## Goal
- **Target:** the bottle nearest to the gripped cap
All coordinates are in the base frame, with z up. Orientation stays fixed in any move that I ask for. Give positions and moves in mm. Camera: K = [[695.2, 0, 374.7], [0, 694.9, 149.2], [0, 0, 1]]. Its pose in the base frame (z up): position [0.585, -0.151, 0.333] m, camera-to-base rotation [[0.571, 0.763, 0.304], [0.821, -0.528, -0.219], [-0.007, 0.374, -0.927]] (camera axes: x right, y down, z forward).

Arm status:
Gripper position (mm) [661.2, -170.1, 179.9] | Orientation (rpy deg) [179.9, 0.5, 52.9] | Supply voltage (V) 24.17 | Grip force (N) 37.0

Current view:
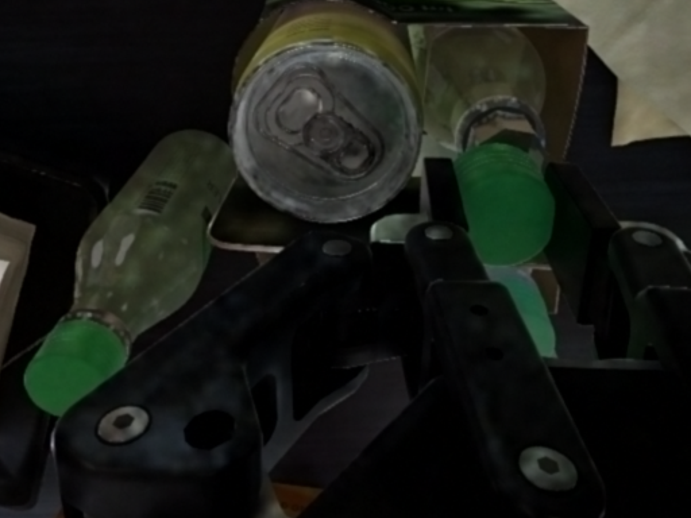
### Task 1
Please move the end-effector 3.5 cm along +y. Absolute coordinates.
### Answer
[661.2, -135.1, 179.9]
